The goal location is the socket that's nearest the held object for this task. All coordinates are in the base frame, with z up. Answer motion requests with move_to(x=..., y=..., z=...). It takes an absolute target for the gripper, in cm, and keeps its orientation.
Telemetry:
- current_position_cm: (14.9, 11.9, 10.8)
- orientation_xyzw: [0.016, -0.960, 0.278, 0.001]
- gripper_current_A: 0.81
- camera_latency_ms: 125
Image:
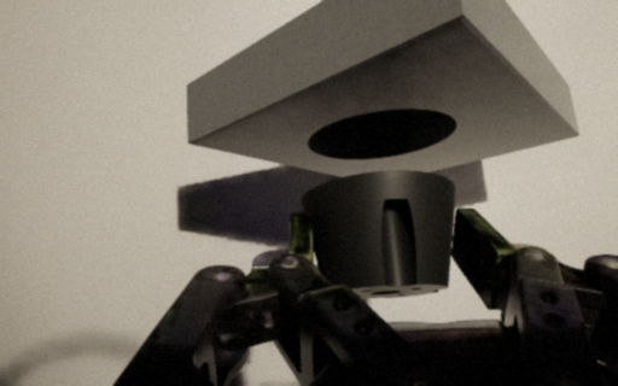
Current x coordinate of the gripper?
14.9
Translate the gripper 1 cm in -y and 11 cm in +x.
move_to(x=25.9, y=10.9, z=10.8)
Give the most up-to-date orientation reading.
[0.016, -0.960, 0.278, 0.001]
